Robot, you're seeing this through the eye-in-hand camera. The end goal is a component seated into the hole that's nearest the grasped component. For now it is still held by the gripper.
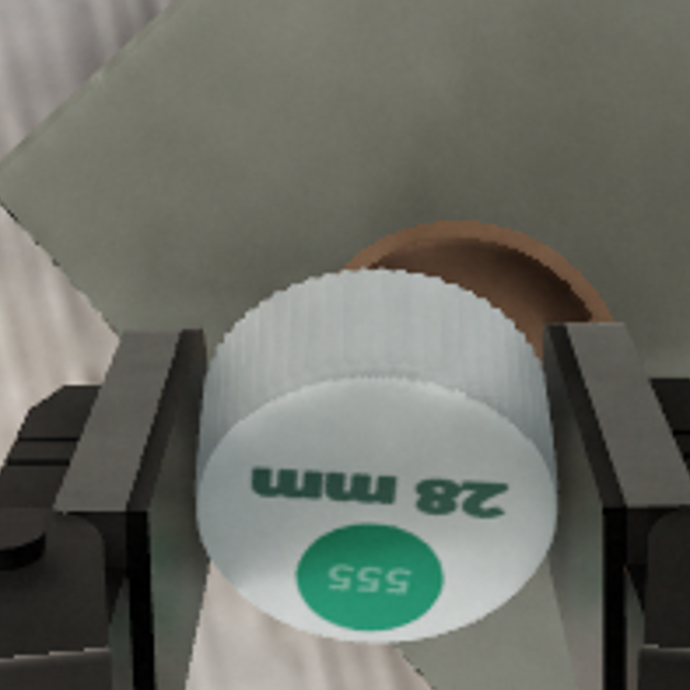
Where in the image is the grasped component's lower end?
(374, 407)

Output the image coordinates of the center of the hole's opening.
(461, 383)

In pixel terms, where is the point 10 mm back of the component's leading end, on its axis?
(376, 489)

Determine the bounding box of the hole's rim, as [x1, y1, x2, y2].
[315, 239, 611, 526]

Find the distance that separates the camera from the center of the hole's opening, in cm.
19.5 cm

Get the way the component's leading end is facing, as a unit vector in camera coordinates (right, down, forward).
[0.03, -0.44, 0.90]

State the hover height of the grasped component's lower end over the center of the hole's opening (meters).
0.0319

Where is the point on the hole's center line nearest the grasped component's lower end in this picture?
(441, 506)

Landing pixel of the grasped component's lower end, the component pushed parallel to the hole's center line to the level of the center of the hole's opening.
(406, 301)

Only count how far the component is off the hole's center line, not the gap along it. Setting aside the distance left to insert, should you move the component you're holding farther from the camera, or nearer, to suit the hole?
Farther

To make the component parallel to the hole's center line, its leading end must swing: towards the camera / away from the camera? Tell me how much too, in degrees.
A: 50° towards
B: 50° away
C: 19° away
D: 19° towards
C

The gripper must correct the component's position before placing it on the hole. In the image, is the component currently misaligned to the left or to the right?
To the left

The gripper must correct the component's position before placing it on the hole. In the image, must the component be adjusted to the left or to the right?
To the right
